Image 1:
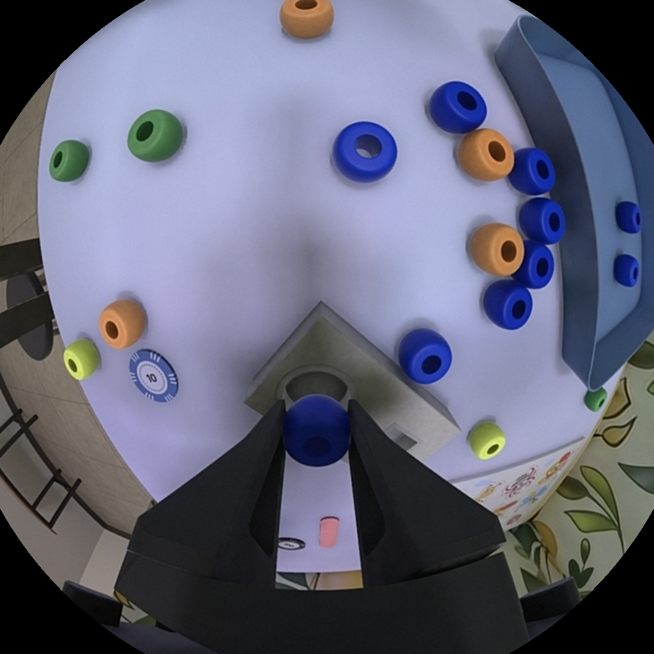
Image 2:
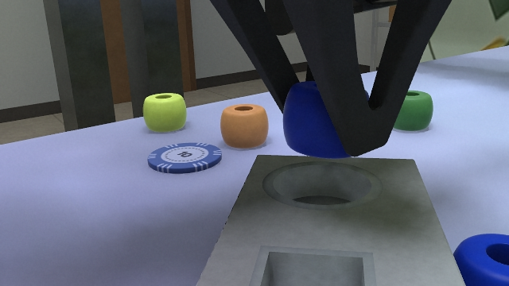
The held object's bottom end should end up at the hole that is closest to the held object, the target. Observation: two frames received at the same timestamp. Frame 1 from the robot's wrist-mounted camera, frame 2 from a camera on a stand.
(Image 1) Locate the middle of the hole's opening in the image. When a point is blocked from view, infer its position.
(316, 400)

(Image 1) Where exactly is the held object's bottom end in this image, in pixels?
(316, 416)

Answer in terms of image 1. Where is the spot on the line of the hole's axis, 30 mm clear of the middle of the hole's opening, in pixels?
(316, 445)

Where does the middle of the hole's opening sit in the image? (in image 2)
(321, 183)

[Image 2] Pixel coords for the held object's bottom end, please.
(323, 149)

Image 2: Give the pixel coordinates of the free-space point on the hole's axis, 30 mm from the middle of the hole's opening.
(322, 97)

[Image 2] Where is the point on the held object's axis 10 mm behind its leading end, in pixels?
(326, 120)

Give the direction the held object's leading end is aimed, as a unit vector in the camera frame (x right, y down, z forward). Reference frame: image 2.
[-0.06, 0.96, 0.28]

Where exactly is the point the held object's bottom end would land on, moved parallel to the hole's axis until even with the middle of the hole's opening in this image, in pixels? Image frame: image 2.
(322, 183)

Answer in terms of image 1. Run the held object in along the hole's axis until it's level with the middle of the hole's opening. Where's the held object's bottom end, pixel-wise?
(316, 399)

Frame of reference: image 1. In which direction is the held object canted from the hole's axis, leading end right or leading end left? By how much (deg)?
Left, 0.3°

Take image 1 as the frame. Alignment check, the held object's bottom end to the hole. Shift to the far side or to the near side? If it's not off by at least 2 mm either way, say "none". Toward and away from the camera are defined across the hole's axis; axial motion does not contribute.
none

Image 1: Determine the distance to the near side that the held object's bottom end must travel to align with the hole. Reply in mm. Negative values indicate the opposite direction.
0

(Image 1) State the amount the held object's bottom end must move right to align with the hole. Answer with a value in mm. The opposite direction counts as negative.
0

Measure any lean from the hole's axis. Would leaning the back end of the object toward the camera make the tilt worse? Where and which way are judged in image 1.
Yes

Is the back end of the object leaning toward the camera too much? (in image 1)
Yes
